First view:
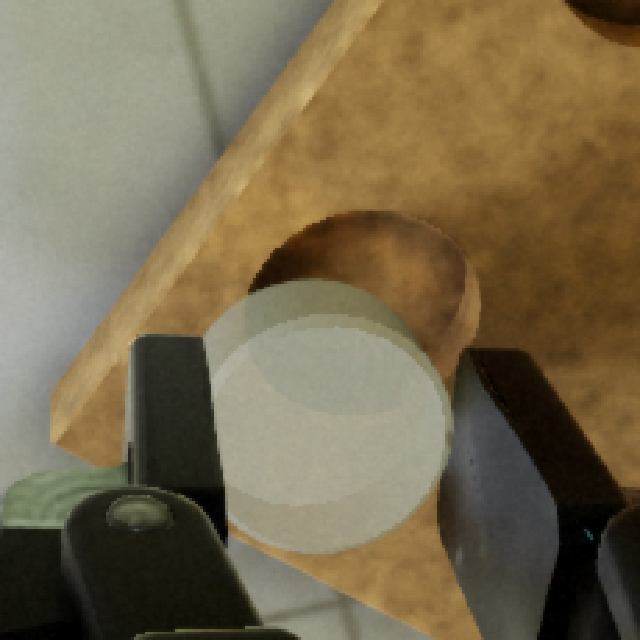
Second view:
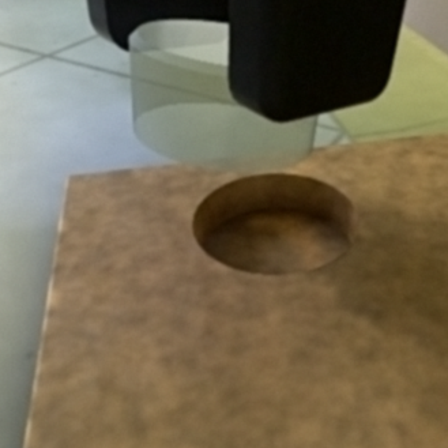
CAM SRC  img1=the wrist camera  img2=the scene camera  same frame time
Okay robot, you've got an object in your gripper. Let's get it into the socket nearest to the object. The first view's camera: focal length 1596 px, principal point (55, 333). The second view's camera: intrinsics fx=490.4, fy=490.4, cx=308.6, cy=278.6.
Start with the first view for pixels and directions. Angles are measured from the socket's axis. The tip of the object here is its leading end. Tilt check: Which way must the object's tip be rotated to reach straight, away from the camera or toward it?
The tip must be rotated 10° toward the camera.
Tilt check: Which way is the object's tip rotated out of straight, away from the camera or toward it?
The tip is rotated 10° away from the camera.
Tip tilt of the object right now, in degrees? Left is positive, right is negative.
+4°
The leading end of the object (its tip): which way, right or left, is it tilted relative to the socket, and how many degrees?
Left, 4°
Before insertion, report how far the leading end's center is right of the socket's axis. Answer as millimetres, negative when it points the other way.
-8.4
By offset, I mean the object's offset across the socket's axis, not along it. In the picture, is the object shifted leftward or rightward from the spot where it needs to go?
It's shifted leftward.
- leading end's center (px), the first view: (305, 395)
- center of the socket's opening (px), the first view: (361, 316)
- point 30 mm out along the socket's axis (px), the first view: (407, 463)
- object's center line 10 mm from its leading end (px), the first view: (319, 429)
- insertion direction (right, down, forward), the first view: [0.01, -0.50, 0.86]
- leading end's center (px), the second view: (226, 133)
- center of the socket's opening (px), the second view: (276, 217)
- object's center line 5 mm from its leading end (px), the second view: (228, 100)
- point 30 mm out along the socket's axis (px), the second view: (270, 24)
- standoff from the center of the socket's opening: 13.2 mm
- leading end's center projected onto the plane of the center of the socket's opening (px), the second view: (233, 204)
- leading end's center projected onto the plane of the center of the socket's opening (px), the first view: (291, 335)
